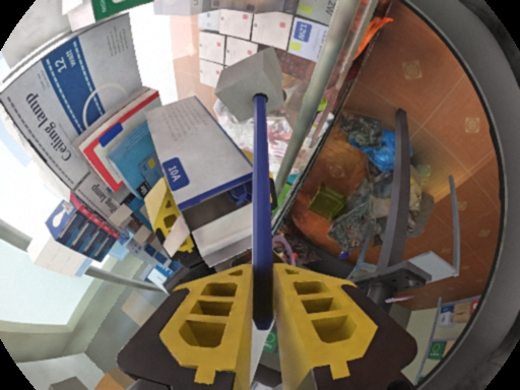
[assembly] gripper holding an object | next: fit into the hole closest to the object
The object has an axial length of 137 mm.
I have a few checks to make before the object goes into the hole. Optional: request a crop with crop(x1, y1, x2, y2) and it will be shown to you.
crop(190, 50, 300, 160)
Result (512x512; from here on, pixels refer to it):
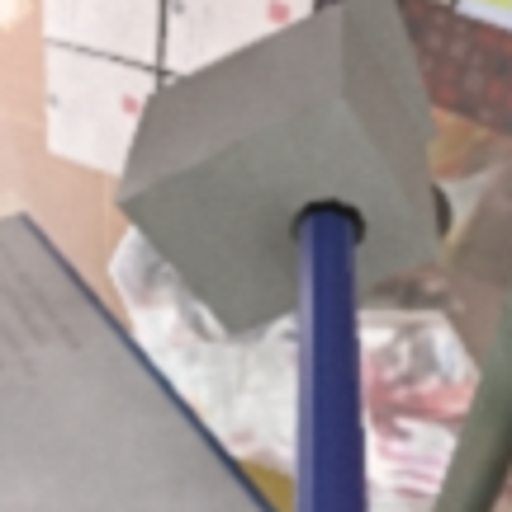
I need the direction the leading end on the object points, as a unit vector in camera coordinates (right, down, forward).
[-0.01, -0.94, 0.35]
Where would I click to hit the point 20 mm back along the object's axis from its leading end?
[328, 328]
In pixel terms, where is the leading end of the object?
[326, 230]
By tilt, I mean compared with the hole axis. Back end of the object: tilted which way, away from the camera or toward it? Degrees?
Away from the camera, 6°
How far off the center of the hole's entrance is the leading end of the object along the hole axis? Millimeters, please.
0.8 mm
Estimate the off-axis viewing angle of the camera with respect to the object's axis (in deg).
43
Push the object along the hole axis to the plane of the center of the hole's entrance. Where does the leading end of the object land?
[326, 227]
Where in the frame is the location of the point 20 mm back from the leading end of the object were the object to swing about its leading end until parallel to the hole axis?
[325, 316]
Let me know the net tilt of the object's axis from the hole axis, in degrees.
7
